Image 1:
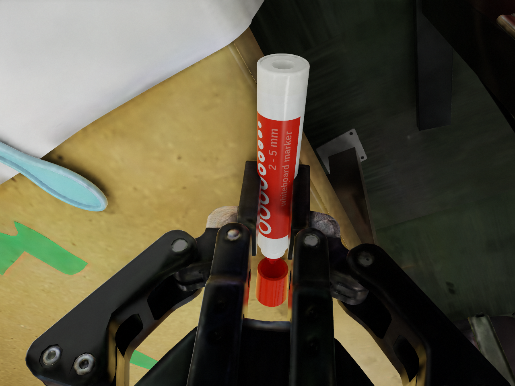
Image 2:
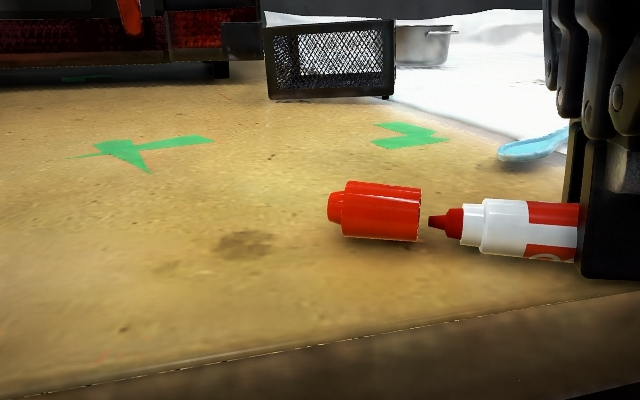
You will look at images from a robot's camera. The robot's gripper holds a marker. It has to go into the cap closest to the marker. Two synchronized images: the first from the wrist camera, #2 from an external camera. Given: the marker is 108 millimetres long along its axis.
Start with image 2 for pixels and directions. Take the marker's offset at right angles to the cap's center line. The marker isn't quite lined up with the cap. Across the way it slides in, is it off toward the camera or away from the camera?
away
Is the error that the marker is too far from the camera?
Yes
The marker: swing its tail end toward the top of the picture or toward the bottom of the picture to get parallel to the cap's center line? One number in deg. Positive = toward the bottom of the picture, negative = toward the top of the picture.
1
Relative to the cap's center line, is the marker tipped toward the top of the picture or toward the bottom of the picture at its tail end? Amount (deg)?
Up, 1°
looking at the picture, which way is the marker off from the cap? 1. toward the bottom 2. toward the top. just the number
1
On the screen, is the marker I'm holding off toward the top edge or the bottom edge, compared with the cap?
bottom
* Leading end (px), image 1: (272, 261)
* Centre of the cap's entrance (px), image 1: (272, 268)
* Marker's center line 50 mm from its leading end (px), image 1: (276, 190)
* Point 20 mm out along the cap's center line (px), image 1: (274, 242)
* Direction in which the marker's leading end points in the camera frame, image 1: [-0.01, 0.76, 0.66]
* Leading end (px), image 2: (428, 221)
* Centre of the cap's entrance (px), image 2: (419, 215)
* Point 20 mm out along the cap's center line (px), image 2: (487, 221)
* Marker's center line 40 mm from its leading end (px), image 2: (569, 232)
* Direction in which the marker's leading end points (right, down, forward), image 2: [-0.97, -0.07, 0.23]
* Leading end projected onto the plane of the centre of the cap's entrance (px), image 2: (418, 220)
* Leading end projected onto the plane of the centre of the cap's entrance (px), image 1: (272, 265)
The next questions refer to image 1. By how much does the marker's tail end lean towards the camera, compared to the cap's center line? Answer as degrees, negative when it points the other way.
1
